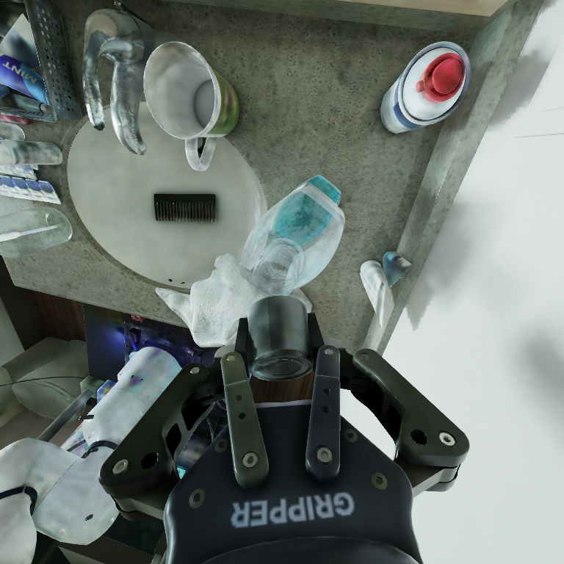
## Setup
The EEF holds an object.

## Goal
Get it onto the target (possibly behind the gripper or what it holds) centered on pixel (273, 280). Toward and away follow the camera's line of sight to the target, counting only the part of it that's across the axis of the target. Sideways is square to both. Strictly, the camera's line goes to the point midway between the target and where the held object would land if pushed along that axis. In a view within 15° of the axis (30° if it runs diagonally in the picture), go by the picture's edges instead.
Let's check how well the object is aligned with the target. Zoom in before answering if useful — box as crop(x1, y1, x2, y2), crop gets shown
crop(190, 240, 360, 410)
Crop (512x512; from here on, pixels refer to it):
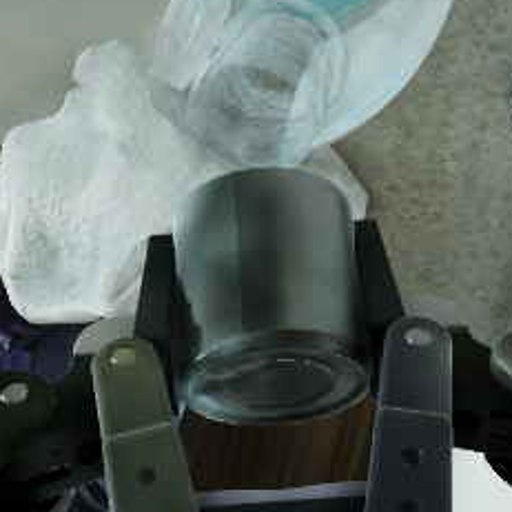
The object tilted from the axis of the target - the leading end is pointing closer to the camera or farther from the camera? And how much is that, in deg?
Closer, 15°
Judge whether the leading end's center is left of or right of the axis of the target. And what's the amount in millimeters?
Right, 12.7 mm
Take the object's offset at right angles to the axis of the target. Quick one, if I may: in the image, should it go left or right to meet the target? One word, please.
left
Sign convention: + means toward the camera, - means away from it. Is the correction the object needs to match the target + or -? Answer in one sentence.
The correction is +.
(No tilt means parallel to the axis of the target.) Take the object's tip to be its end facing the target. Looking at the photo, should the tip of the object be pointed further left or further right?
It should be pointed further right.
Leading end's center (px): (263, 220)
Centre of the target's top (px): (250, 121)
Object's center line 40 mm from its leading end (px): (276, 380)
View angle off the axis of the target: 29°
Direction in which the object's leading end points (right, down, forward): [-0.08, -0.74, 0.67]
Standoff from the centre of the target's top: 23.2 mm
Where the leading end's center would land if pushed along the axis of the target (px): (280, 173)
